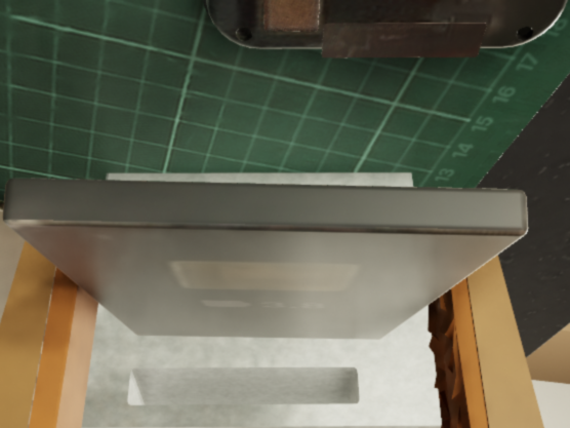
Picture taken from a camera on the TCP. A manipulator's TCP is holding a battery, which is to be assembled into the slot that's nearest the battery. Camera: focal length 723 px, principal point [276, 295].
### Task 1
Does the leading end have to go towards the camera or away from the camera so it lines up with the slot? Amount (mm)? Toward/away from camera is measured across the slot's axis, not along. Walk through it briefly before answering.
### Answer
Leading end at [259, 326], slot at [243, 385]
Gap along the axis ≈ 28.8 mm
Pushed straight in, it lands at [260, 388]
Its miss has a component of 4.0 px towards the camera
Scale that way ≈ 4.07 px/mm
Offset = 4.0 / 4.07 = 1.0 mm
=> 1.0 mm away

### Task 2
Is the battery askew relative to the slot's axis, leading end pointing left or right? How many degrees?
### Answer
0 degrees

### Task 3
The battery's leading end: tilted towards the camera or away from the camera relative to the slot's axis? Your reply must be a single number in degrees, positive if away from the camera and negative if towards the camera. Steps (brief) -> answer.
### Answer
If it were straight, the battery would be seen about 29° from end-on
It's seen about 8° from end-on
Its tail end leans 29 - 8 = 21° towards the camera, so its leading end points away from the camera
=> 21

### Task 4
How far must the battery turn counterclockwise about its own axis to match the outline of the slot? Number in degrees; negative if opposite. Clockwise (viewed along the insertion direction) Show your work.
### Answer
Across its leading end, its midline runs from [135, 324] to [381, 329]
Matched to the slot, that would run from [135, 326] to [381, 327]
So it's rolled about 1° clockwise
=> 1
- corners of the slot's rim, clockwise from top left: [130, 368], [357, 367], [359, 403], [127, 405]
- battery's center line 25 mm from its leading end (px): [260, 304]
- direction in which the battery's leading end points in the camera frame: [-0.03, 0.18, 0.98]
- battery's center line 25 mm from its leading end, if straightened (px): [257, 252]
